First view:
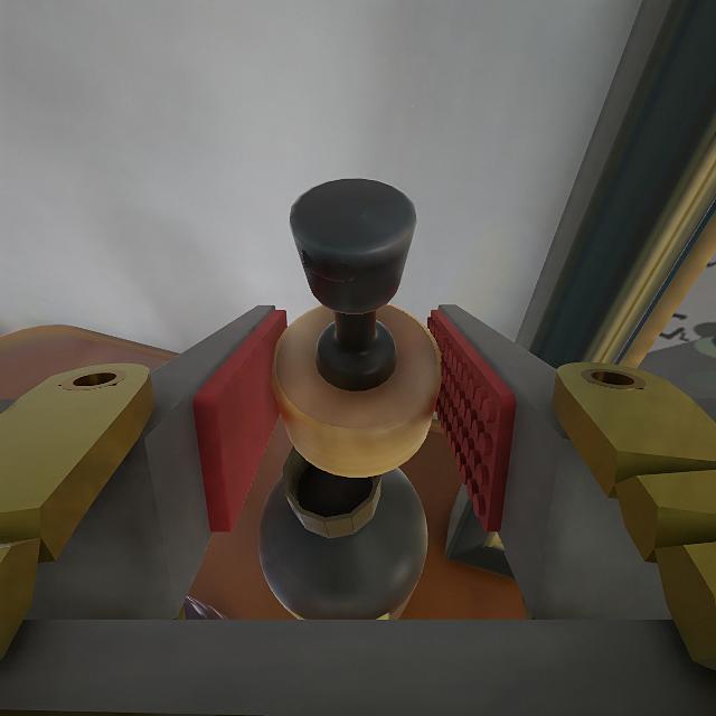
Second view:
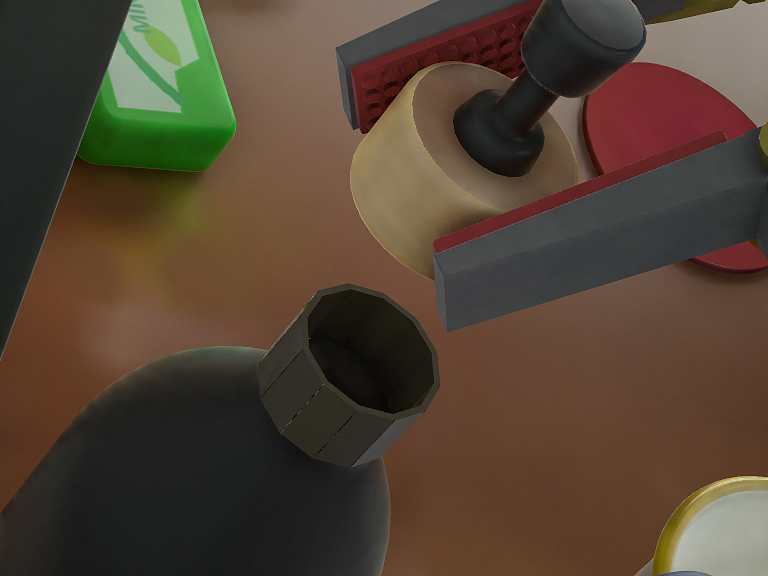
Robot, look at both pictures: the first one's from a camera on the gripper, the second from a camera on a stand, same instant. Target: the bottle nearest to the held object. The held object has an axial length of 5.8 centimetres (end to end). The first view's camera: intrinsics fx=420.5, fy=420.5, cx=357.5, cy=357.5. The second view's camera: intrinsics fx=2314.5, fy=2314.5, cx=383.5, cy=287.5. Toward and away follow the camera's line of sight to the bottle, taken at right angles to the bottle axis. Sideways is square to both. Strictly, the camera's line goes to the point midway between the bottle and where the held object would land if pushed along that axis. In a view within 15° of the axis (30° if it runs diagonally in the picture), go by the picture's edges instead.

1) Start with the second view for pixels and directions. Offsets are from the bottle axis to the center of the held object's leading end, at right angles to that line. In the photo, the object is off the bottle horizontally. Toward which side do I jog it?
The right side

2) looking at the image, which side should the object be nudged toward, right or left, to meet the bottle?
right

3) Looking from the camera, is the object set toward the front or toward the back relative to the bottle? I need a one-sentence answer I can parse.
It is set toward the back.

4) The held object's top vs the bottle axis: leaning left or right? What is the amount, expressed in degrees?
left, 1°

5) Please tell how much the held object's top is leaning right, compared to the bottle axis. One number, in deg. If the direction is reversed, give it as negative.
-1

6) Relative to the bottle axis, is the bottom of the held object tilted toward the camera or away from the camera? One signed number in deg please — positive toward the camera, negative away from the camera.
0

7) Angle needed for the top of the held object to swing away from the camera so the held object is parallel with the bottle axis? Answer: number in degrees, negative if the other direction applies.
0
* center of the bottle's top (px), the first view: (331, 471)
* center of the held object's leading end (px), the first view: (357, 409)
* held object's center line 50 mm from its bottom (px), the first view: (353, 252)
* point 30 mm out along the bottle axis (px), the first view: (322, 426)
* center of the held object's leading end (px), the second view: (434, 209)
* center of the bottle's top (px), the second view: (371, 351)
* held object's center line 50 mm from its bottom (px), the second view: (577, 40)
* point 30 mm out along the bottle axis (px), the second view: (448, 265)
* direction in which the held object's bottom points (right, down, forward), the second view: [-0.48, 0.56, 0.67]
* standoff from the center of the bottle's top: 35 mm
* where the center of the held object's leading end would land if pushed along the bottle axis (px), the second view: (345, 311)
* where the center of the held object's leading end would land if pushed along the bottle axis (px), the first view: (360, 464)

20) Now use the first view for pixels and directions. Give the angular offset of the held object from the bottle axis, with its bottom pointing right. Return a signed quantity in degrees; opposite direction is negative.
-1

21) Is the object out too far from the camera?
Yes
